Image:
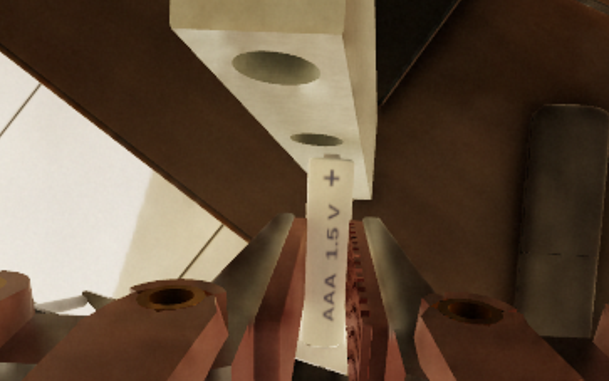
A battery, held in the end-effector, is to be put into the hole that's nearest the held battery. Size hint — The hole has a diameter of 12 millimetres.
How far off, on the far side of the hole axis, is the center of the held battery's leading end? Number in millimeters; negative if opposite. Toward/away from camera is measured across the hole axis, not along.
-1.0

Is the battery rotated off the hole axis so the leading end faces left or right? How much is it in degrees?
1 degree left

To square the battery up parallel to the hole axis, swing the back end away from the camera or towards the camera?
Towards

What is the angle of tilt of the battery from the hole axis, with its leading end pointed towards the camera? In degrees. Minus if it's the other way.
+8
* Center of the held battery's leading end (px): [332, 154]
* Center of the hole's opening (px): [316, 140]
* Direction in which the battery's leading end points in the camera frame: [0.06, -0.98, -0.20]
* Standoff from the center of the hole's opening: 3.0 mm
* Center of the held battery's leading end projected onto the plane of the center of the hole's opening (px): [333, 140]
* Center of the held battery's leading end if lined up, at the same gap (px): [316, 153]
